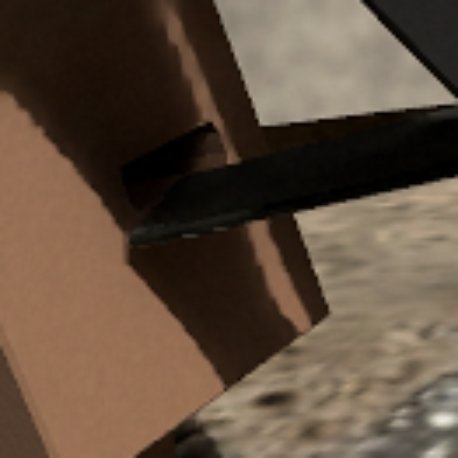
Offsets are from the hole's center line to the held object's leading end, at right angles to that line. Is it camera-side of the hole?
Yes.

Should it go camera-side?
No.

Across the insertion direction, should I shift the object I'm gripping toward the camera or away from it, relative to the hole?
I should shift it away from the camera.

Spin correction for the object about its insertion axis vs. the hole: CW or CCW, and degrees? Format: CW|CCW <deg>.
CW 14

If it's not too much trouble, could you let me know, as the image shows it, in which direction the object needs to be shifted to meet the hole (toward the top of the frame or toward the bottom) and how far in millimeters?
Toward the top of the frame, 4 mm

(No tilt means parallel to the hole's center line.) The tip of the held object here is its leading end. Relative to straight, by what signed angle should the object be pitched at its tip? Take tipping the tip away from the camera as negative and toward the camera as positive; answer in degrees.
-4°

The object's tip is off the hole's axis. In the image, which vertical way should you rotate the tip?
Up

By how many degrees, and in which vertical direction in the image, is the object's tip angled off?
3° down

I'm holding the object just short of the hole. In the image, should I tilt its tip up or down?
Up
